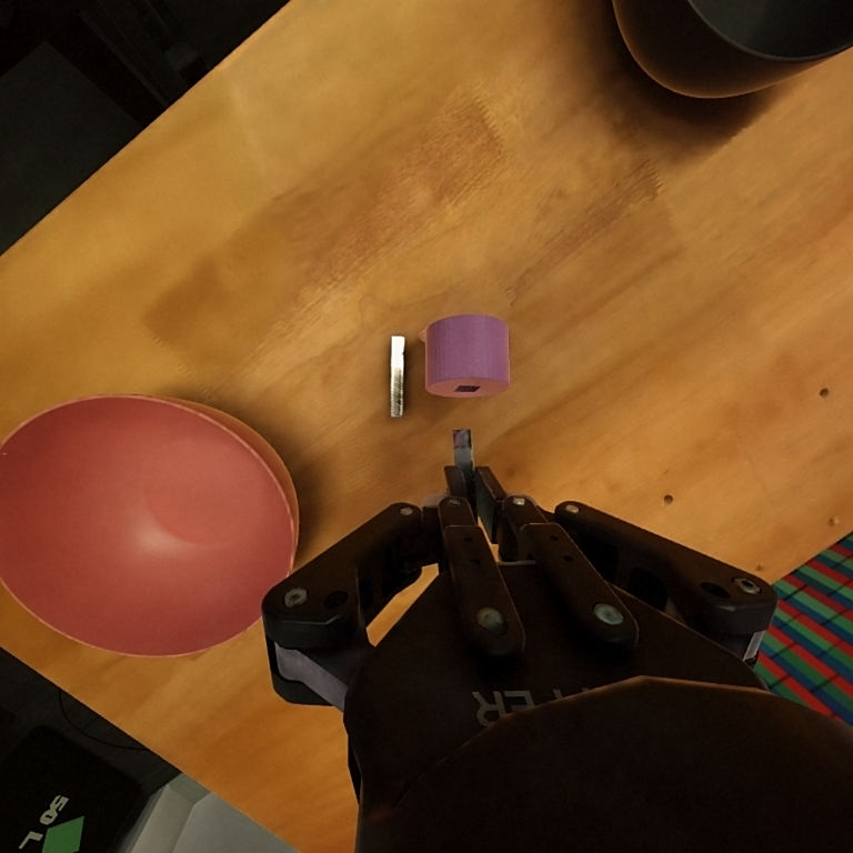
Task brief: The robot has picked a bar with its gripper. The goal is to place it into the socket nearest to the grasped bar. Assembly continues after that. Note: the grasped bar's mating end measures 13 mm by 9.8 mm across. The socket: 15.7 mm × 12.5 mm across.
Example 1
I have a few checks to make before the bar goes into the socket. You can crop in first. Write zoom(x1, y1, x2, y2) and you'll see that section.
zoom(400, 360, 550, 510)
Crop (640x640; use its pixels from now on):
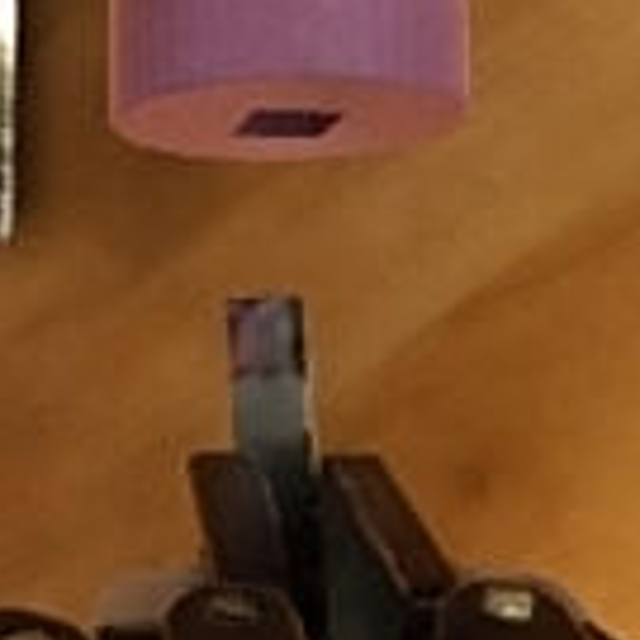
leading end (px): (267, 308)
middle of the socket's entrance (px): (287, 124)
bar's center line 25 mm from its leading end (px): (277, 505)
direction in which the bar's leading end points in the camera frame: [-0.02, -0.96, 0.27]
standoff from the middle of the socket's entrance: 25 mm
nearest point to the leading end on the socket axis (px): (291, 310)
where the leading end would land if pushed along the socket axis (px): (264, 120)
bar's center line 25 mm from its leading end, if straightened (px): (270, 506)

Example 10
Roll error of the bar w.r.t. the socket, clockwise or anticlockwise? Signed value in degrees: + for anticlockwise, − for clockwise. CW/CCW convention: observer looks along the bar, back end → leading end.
17

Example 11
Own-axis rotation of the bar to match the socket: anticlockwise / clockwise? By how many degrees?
clockwise, 17°

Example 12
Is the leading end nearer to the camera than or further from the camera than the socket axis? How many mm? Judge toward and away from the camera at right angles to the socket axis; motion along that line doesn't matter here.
Can't tell exactly from this view: somewhere between 13 mm nearer and 1 mm nearer. A closer look or another angle would help.

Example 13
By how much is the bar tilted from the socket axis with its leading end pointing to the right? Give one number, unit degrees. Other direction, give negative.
-2

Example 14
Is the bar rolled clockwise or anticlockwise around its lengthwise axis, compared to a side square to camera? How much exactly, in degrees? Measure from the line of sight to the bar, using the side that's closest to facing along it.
anticlockwise, 4°

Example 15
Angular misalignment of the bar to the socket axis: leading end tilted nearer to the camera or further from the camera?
further

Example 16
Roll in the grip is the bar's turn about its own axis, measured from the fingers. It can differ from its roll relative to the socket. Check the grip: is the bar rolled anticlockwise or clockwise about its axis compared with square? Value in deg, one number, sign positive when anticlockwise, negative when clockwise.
14
